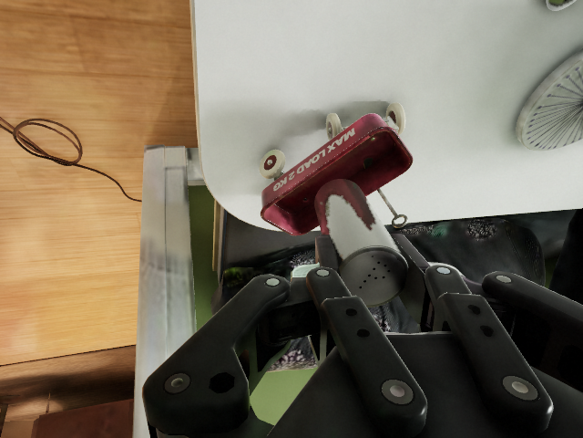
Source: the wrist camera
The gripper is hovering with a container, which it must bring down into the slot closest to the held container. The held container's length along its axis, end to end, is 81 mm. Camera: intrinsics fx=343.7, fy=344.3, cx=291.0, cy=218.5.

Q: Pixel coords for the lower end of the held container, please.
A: [339, 202]
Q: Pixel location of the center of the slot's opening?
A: [335, 190]
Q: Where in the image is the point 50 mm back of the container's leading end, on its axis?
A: [356, 241]
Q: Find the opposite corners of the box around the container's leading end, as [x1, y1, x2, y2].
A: [314, 178, 363, 224]
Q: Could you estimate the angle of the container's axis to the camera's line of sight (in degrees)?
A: 25°
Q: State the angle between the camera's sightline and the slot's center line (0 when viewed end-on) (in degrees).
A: 52°
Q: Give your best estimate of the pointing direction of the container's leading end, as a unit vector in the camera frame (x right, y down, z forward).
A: [-0.05, -0.44, 0.90]
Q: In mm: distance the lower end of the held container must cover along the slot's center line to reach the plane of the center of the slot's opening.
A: 12 mm
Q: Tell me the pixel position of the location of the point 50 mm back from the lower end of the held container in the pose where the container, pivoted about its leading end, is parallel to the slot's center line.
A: [366, 271]
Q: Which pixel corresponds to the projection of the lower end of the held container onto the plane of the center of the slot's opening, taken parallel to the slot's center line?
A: [333, 188]
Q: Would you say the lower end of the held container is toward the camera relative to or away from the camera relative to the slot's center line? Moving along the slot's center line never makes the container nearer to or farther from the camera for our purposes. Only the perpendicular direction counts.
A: Toward
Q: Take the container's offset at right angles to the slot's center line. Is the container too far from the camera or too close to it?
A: Too close to the camera, by 2 mm.
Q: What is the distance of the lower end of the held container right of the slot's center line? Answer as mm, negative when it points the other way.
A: -1
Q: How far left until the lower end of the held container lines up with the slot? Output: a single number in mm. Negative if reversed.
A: -1
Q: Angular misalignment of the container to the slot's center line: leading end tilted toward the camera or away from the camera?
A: Away
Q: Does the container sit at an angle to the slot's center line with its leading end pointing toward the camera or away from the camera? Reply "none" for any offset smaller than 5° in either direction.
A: Away
